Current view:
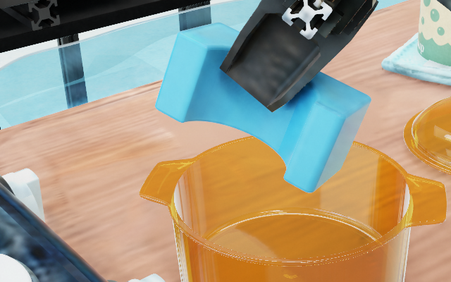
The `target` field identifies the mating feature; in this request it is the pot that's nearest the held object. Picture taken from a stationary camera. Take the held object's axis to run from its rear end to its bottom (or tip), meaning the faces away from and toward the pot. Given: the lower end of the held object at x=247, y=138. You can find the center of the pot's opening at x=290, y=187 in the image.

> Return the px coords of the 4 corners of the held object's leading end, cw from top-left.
x=151, y=107, x=195, y=90, x=342, y=169, x=310, y=196

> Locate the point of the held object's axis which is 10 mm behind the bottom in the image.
x=257, y=114

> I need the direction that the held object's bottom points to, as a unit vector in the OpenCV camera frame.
[-0.31, 0.85, 0.42]

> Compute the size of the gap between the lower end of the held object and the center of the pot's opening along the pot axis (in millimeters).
18.0 mm

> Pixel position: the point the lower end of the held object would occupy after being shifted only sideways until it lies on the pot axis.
x=289, y=143

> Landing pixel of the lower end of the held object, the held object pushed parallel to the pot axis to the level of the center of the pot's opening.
x=249, y=182

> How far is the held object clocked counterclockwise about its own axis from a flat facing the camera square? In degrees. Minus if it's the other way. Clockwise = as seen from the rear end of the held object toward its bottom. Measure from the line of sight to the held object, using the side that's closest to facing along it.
-19

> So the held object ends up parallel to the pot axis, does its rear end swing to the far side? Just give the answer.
no

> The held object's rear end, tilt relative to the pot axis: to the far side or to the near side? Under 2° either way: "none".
far side

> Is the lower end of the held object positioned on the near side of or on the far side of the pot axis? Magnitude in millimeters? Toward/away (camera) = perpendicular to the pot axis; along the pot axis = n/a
far side, 4.5 mm

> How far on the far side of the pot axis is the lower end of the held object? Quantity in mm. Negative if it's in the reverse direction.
4.5
